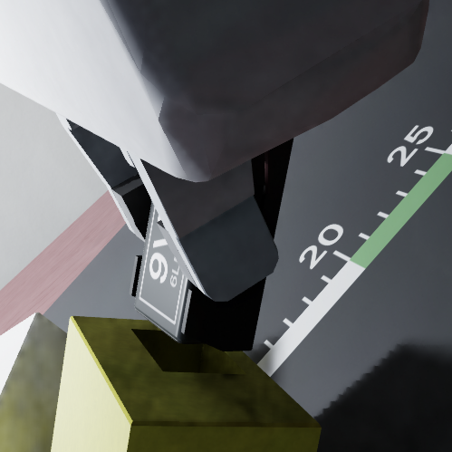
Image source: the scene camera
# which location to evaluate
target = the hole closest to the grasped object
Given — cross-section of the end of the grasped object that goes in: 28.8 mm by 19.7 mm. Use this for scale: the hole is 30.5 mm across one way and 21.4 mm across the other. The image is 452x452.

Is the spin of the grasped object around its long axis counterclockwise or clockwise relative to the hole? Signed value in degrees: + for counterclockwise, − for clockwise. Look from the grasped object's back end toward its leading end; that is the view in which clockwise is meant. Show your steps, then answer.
Across its leading end, its midline runs from (154, 330) to (221, 330)
Matched to the hole, that would run from (151, 328) to (224, 332)
So it's rolled about 11° counterclockwise
So: 11
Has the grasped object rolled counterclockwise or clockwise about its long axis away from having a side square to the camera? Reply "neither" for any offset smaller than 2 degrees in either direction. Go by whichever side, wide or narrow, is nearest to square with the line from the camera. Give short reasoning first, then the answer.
Across its leading end, its midline runs from (154, 330) to (221, 330)
Square to the camera, that would run from (150, 323) to (226, 337)
So it's rolled about 33° counterclockwise
So: counterclockwise
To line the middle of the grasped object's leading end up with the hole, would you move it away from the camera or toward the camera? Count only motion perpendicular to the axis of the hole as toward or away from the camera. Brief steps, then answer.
Leading end at (188, 330), hole at (186, 350)
Gap along the axis ≈ 7.2 mm
Pushed straight in, it lands at (183, 358)
Its miss has a component of 8.4 px toward the camera
Scale that way ≈ 1.29 px/mm
Offset = 8.4 / 1.29 = 6.5 mm
So: away
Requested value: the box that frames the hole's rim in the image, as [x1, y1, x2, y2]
[130, 328, 247, 374]
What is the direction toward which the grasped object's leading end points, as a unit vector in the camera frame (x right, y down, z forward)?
[-0.18, 0.97, 0.18]
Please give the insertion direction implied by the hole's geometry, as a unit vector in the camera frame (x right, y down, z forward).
[-0.16, 0.97, 0.16]
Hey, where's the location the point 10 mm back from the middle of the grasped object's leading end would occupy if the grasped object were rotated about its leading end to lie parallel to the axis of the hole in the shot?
(194, 291)
